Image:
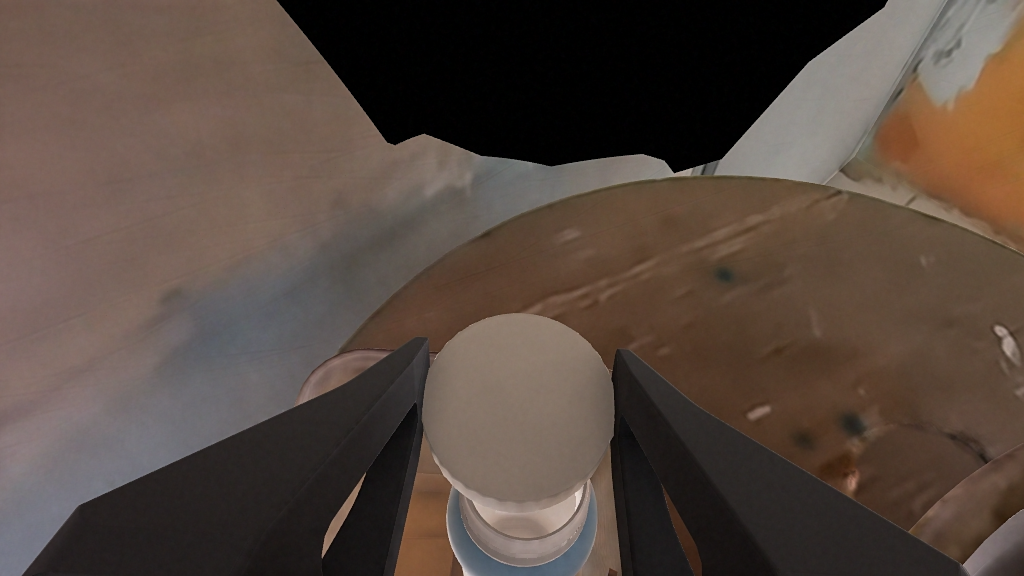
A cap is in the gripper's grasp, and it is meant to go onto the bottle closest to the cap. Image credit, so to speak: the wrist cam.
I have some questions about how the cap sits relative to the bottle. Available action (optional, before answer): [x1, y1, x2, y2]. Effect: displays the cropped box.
[370, 240, 680, 550]
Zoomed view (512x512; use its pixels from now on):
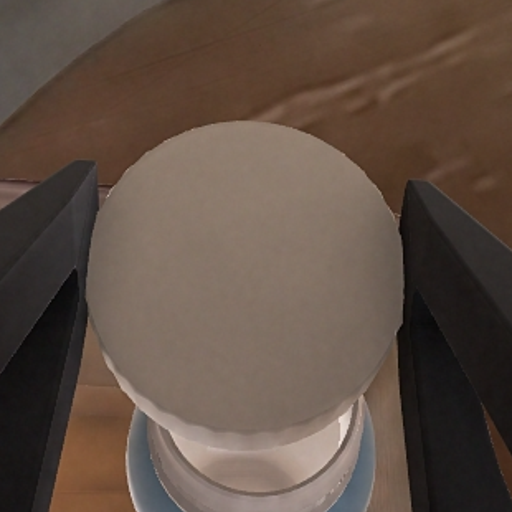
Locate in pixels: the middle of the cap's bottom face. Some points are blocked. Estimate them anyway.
(243, 295)
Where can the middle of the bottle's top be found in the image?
(257, 390)
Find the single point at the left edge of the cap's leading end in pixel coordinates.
(96, 280)
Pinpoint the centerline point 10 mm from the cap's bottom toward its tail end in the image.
(245, 272)
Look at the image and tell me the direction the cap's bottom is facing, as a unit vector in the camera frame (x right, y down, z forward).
[-0.01, 0.48, 0.88]
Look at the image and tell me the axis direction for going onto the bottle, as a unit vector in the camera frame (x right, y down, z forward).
[-0.02, 0.57, 0.82]
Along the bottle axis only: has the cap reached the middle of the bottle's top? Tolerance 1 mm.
No
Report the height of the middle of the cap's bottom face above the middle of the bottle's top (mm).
34.4 mm
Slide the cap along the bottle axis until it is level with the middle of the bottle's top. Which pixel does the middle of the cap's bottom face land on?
(238, 375)
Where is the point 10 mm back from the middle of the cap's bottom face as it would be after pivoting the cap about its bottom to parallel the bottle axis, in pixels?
(245, 265)
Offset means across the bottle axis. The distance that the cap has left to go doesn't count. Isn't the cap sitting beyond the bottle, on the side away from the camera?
Yes
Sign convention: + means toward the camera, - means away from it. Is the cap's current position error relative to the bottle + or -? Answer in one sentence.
The error is -.
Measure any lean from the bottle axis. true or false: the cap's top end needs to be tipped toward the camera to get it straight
false
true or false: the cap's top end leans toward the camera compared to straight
true
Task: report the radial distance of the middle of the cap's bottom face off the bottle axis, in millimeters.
4.0 mm
